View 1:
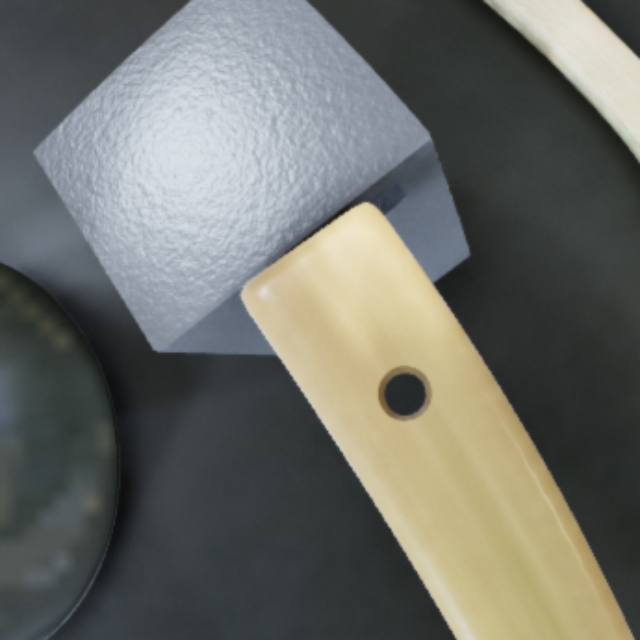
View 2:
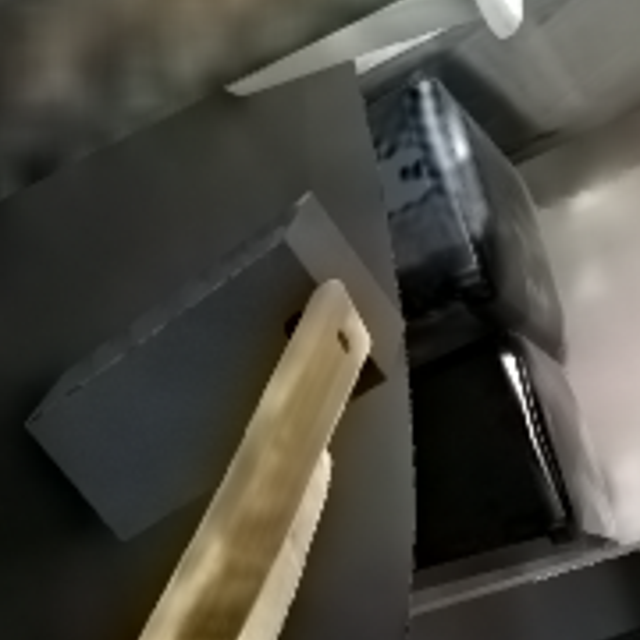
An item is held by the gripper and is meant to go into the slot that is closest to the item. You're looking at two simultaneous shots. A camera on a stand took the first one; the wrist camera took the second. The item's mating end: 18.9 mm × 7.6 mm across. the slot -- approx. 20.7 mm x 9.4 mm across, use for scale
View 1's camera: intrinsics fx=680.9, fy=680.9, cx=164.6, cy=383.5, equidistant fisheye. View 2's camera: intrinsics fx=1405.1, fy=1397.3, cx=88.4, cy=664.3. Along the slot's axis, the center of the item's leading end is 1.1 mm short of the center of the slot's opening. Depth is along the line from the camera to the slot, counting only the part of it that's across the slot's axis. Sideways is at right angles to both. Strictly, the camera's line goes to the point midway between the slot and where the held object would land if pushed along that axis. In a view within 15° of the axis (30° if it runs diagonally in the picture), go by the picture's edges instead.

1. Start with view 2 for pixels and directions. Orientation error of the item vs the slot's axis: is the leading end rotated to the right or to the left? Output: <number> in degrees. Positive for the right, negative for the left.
0
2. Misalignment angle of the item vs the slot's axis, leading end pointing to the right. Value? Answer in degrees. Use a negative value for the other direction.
0
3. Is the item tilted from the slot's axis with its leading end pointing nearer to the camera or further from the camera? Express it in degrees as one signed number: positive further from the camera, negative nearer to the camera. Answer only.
0
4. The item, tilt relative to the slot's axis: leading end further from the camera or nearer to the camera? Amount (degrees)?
0°
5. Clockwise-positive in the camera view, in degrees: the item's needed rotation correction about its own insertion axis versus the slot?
-9°
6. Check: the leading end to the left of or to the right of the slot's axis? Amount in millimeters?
2.4 mm right
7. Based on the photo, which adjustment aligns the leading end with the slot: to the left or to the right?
Left
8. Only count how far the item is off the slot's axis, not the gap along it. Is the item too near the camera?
Yes
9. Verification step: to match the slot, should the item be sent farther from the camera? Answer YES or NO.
YES
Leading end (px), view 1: (303, 245)
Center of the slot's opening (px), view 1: (342, 235)
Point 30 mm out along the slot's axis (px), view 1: (479, 435)
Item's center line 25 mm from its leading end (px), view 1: (429, 432)
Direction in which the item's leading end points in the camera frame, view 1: [-0.50, -0.83, 0.23]
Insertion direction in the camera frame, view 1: [-0.50, -0.83, 0.24]
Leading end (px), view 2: (344, 315)
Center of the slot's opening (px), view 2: (319, 347)
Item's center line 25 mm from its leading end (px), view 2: (325, 356)
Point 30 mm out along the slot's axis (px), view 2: (296, 399)
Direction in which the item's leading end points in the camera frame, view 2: [0.30, -0.56, 0.77]
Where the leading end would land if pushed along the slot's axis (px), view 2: (345, 313)
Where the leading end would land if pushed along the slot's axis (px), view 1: (298, 238)
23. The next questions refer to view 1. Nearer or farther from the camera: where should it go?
farther
